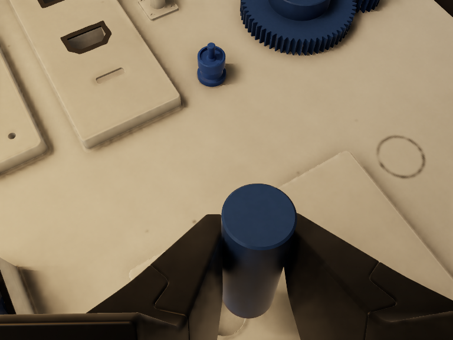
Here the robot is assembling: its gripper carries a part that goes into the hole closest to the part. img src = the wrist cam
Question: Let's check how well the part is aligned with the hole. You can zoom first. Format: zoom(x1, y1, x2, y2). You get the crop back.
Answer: zoom(150, 160, 330, 340)
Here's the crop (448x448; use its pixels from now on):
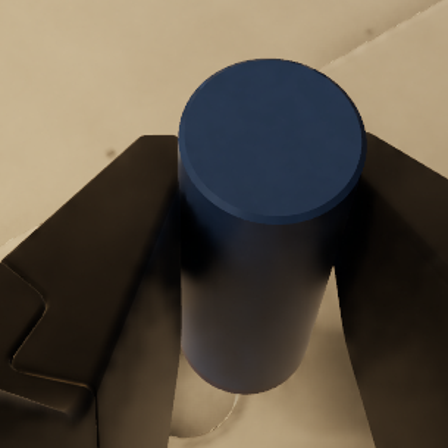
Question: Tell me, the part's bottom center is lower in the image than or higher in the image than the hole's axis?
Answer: Higher
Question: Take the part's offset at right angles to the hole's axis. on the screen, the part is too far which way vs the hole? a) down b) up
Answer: b
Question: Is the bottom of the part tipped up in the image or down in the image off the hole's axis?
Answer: Down
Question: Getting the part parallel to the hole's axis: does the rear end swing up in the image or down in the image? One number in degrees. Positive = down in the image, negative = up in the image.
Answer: 8.8
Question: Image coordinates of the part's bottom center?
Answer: x=243, y=329
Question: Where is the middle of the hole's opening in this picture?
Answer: x=183, y=375
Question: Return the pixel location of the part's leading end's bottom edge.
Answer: x=245, y=395
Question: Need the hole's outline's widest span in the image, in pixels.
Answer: 120 px
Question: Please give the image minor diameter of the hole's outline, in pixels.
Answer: 114 px
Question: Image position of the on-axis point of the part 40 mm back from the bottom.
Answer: x=265, y=182
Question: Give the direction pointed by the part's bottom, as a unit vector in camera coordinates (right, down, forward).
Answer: [-0.01, 0.57, 0.82]
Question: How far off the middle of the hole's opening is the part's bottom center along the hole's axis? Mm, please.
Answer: Hard to tell from nearly end-on: roughly 16 to 33 mm. A side view would help.
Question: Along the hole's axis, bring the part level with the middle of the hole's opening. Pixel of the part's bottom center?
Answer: x=230, y=364
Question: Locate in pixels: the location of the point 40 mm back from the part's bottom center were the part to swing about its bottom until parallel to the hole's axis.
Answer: x=272, y=247
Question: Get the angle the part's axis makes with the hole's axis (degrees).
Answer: 8.8°
